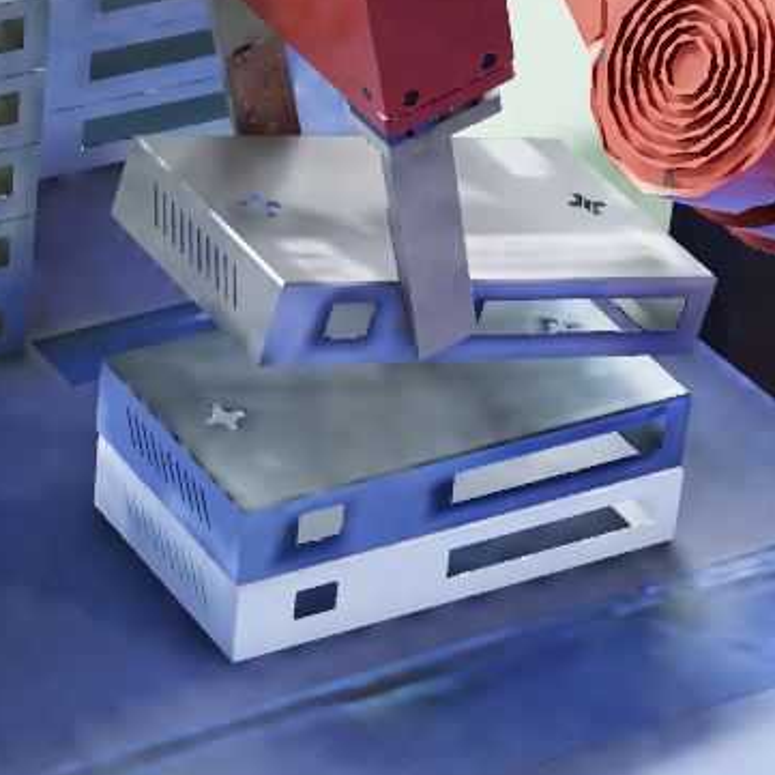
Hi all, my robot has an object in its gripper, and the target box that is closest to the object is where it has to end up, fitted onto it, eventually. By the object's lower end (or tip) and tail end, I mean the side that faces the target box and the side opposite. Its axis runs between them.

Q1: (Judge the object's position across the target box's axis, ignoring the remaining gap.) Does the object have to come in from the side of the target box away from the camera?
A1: No
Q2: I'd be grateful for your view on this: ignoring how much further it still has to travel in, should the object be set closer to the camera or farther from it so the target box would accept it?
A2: farther
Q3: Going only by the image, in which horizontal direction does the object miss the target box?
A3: Leftward
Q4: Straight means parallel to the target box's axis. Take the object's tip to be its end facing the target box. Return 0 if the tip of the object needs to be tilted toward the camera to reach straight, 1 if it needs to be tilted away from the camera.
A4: 1
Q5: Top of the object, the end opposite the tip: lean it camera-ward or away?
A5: Camera-ward
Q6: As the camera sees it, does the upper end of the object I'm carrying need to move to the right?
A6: No
